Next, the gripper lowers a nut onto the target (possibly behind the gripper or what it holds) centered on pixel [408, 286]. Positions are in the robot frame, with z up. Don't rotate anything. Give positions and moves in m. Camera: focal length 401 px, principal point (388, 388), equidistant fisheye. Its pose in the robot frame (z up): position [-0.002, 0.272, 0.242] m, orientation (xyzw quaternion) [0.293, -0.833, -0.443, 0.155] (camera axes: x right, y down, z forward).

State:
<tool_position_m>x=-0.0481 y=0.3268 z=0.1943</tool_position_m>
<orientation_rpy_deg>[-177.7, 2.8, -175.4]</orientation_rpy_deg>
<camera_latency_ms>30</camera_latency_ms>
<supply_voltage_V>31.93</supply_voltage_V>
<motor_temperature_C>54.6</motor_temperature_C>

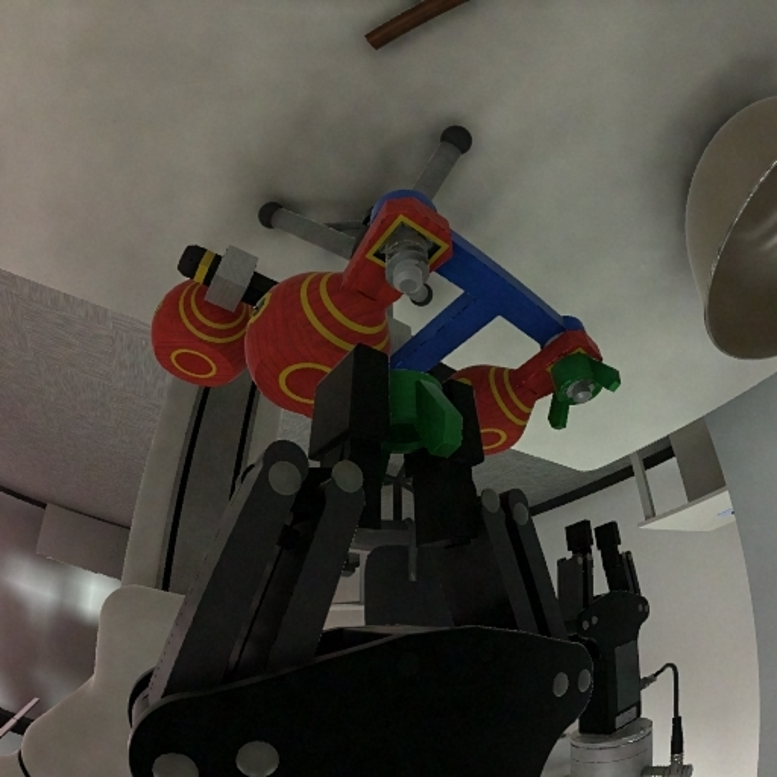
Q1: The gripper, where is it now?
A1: x=-0.0481 y=0.3268 z=0.1943
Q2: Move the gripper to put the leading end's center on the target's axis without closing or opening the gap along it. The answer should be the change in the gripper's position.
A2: x=0.0031 y=-0.0073 z=0.0000
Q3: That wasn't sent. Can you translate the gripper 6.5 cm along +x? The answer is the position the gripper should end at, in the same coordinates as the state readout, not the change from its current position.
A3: x=0.0169 y=0.3268 z=0.1943
